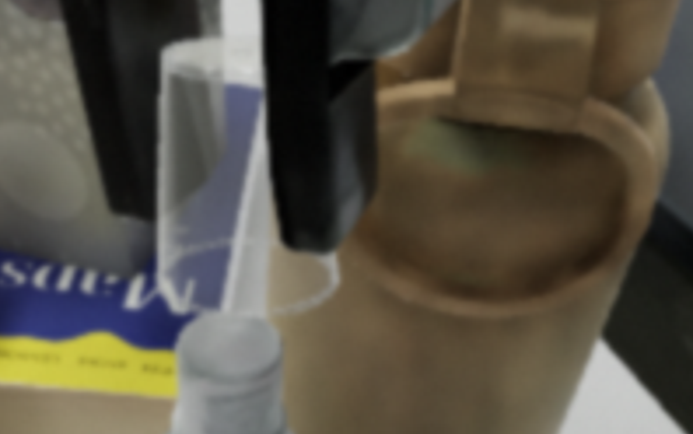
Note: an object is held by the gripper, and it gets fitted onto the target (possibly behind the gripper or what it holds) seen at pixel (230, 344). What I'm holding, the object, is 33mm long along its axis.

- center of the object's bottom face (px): [248, 278]
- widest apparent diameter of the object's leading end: 181 px
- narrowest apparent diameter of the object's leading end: 77 px
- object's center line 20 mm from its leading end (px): [244, 149]
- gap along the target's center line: 1.4 cm
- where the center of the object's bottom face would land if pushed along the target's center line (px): [246, 344]
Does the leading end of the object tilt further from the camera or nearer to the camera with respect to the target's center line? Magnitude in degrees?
15° nearer
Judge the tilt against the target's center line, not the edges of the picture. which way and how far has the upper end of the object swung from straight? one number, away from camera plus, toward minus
+15°
